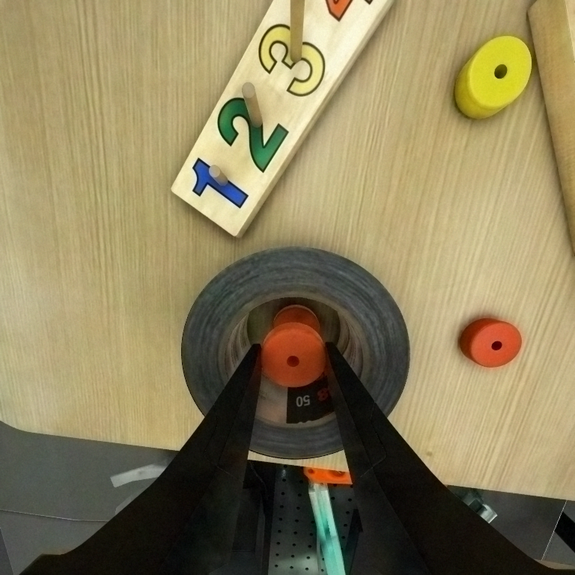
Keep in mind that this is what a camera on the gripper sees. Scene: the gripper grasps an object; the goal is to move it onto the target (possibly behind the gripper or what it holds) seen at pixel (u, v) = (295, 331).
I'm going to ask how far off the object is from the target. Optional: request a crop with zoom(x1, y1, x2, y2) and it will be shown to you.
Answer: zoom(250, 280, 360, 390)
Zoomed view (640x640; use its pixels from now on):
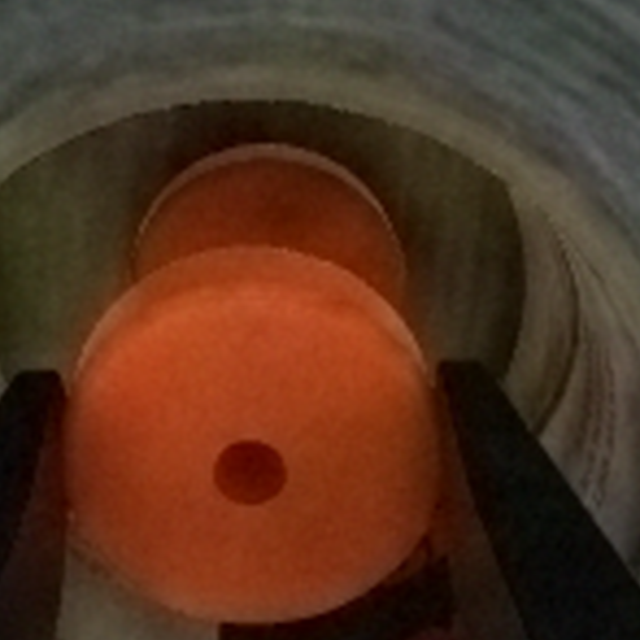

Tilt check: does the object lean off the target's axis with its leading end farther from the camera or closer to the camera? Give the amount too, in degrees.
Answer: 3° closer

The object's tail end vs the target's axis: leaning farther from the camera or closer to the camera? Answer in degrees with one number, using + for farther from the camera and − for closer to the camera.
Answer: 3

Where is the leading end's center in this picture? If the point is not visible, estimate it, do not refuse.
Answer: [250, 406]

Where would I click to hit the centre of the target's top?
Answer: [266, 298]

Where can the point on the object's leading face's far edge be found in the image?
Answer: [254, 560]

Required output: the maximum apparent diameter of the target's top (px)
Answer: 281

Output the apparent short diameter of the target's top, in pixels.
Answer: 264

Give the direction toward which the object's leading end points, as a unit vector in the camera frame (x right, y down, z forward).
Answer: [0.03, -0.22, 0.98]

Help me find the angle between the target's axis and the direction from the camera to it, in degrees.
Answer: 24

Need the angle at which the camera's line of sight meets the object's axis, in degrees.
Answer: 32

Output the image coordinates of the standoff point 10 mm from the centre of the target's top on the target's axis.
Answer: [267, 332]

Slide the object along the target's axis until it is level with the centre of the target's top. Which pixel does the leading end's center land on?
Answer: [250, 296]
